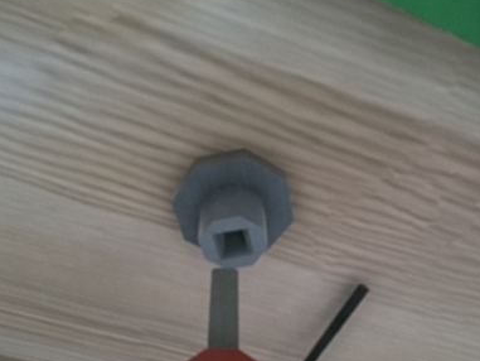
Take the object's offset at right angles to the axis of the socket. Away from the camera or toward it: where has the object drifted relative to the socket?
Toward it

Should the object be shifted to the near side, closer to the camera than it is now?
No

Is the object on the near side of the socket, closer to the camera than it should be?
Yes

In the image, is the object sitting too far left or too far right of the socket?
Left

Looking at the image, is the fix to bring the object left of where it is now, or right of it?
The fix is to bring it right.

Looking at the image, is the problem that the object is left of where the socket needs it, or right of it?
It's left of it.

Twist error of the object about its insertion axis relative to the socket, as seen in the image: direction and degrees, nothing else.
clockwise 12°

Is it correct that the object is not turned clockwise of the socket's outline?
No
